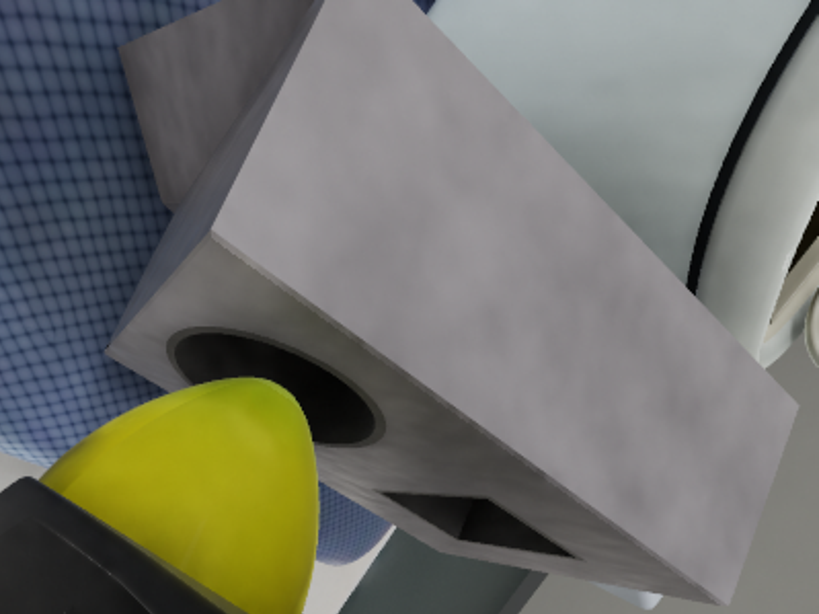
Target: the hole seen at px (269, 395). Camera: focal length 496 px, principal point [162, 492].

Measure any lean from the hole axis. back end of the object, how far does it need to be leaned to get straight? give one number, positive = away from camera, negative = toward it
-8°

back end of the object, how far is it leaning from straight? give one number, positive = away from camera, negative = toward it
+8°

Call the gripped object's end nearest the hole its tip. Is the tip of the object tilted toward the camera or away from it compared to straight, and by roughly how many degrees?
Toward the camera, 8°

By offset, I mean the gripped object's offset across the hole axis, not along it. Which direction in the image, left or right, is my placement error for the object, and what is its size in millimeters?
Right, 1.8 mm

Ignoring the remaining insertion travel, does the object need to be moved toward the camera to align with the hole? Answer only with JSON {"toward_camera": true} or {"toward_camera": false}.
{"toward_camera": false}

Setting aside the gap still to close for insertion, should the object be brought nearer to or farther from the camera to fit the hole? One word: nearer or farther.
farther

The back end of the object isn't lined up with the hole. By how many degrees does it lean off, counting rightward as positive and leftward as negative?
-10°

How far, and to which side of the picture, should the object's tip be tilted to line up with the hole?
10° to the left
